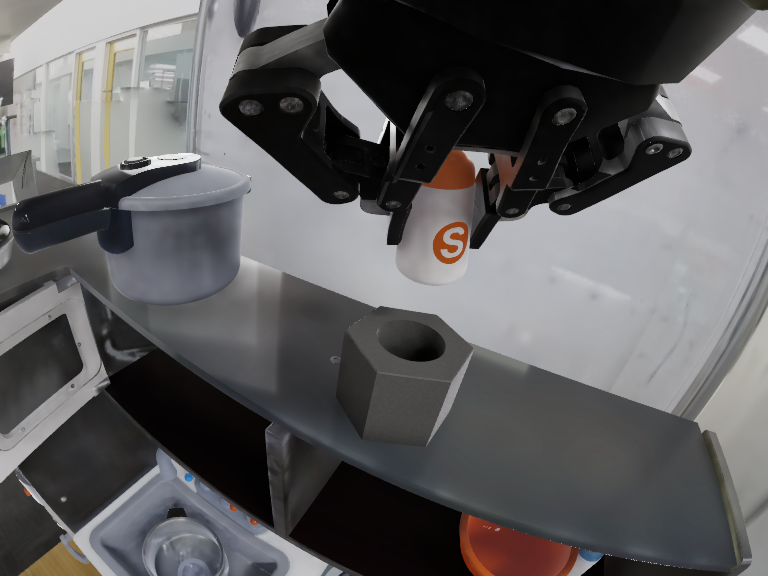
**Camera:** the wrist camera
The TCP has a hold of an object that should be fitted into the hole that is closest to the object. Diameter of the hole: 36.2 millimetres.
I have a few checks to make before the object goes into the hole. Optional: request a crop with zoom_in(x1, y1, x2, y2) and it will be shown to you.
zoom_in(250, 170, 560, 480)
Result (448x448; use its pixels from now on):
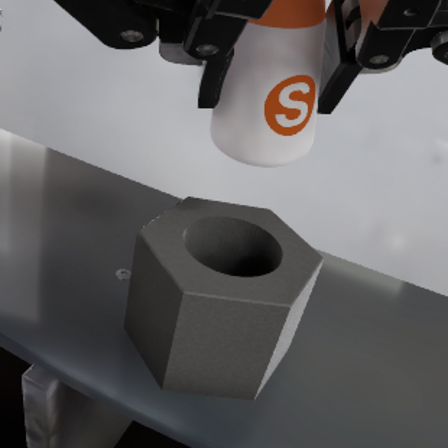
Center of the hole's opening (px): (233, 244)
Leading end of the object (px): (260, 140)
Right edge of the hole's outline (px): (282, 257)
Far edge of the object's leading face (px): (266, 115)
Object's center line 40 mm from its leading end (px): (273, 29)
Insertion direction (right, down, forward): [-0.17, 0.88, 0.45]
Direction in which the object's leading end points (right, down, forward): [-0.03, 0.79, 0.61]
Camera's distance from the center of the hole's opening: 18.9 cm
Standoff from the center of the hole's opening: 37.4 mm
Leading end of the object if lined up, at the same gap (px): (258, 149)
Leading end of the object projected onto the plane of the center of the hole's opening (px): (237, 232)
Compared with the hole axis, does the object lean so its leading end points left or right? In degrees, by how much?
Right, 6 degrees
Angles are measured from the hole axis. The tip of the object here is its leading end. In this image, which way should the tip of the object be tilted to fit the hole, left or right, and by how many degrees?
Left, 6 degrees
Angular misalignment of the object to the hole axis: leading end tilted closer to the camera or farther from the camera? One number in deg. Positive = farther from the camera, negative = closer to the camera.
+12
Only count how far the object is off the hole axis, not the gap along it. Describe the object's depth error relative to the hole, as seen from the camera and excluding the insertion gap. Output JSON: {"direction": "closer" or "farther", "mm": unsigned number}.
{"direction": "farther", "mm": 8.5}
